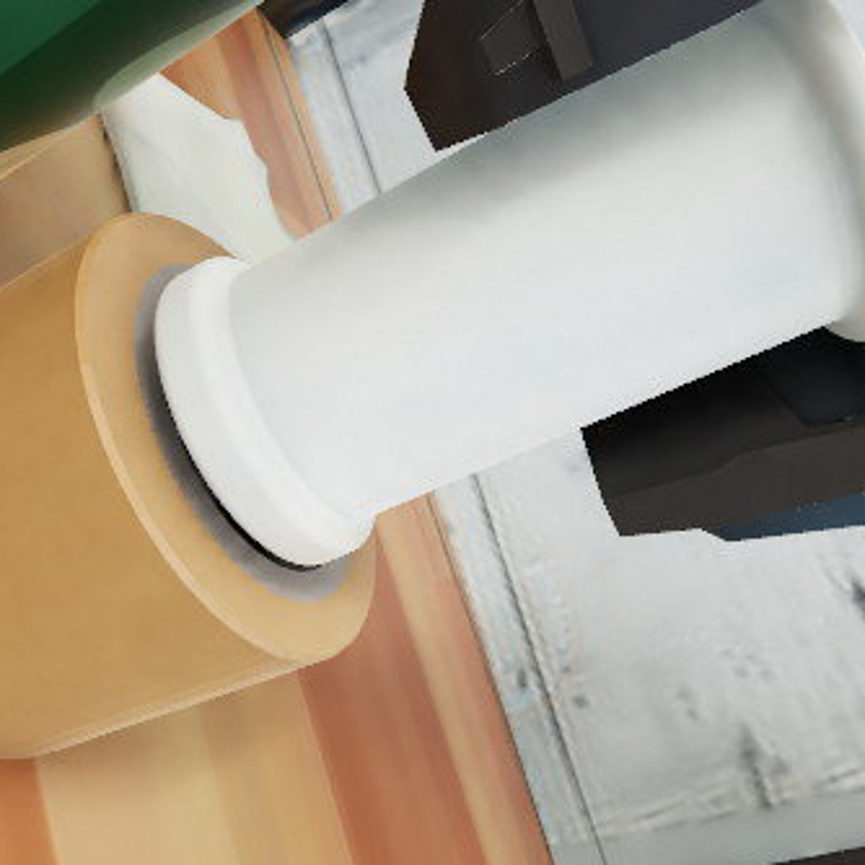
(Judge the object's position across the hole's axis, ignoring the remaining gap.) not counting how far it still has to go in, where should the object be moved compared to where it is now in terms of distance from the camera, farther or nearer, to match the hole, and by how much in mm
farther, 5 mm
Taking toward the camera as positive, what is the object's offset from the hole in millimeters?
5 mm
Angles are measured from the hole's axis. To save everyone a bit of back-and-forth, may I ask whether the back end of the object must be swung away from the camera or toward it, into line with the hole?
Toward
